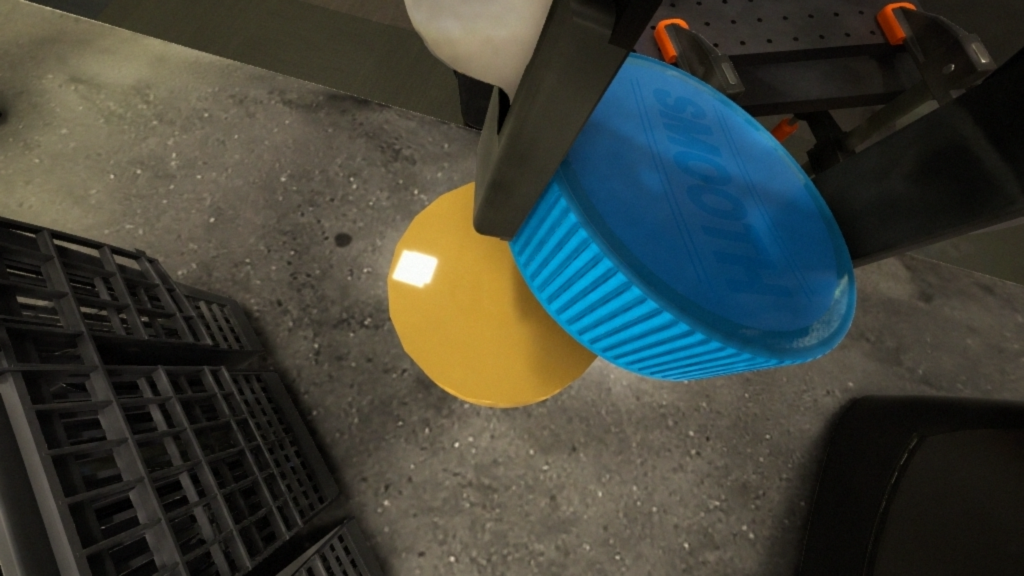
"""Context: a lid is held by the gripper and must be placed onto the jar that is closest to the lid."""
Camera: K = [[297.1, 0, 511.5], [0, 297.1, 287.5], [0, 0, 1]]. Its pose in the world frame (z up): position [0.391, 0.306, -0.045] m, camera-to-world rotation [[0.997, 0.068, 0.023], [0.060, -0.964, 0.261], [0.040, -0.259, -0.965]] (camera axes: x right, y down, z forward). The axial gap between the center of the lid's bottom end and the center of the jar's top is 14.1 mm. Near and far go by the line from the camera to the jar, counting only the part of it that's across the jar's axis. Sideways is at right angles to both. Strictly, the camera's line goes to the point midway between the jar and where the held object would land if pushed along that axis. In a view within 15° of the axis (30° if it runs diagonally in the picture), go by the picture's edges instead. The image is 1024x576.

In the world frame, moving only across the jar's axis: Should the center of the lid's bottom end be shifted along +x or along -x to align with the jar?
-x
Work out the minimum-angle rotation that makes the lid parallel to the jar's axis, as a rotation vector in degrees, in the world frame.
[10, -15, 0]
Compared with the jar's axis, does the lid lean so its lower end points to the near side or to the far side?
near side
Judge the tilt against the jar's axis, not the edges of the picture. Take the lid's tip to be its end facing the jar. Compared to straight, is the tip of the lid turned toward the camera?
Yes
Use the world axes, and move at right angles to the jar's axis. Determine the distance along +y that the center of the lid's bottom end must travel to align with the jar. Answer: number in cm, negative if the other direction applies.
-1.03
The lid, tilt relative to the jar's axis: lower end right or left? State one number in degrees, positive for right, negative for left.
-8
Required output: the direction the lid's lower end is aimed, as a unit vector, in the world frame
[-0.26, -0.18, -0.95]
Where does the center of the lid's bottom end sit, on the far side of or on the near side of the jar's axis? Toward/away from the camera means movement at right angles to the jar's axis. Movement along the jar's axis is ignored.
far side
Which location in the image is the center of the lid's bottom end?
(638, 233)
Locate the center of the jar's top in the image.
(505, 279)
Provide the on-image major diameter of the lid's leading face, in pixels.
296
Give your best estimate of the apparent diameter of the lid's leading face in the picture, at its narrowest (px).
195
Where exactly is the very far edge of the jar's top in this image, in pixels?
(563, 193)
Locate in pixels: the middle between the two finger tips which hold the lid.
(625, 243)
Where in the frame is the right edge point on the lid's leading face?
(751, 316)
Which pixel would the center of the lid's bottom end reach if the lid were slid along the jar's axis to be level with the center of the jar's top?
(616, 253)
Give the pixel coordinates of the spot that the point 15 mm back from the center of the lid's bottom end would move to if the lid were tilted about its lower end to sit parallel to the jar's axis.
(671, 200)
